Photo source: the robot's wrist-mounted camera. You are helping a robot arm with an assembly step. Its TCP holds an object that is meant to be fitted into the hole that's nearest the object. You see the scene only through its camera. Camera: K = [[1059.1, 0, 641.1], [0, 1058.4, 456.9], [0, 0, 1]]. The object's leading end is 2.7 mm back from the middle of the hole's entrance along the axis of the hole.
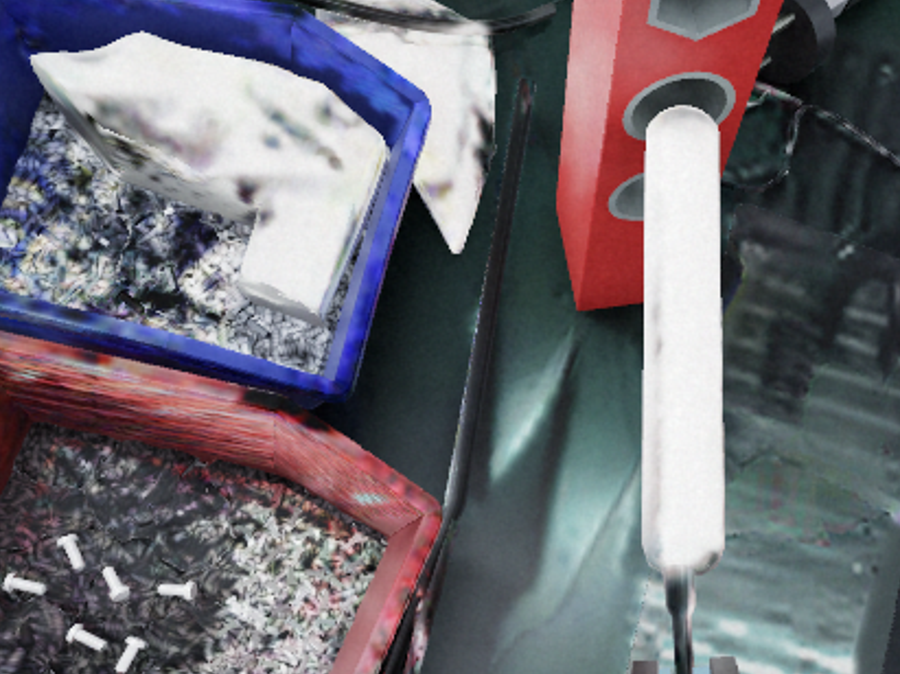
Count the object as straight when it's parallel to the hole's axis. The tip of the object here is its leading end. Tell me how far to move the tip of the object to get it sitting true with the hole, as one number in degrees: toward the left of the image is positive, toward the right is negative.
10.9°
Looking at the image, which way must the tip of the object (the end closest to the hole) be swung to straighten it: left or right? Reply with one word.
left
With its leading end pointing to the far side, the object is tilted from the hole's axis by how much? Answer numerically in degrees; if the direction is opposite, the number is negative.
+5.9
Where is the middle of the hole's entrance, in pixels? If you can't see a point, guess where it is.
(678, 109)
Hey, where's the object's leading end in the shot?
(681, 123)
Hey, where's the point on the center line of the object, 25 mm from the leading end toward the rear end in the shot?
(682, 215)
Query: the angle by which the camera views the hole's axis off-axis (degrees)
56.8 deg
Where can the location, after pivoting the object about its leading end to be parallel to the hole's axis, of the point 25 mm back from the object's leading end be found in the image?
(704, 217)
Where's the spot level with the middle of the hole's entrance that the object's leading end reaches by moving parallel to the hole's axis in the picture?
(679, 113)
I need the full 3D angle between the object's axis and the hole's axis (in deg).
12.4 deg
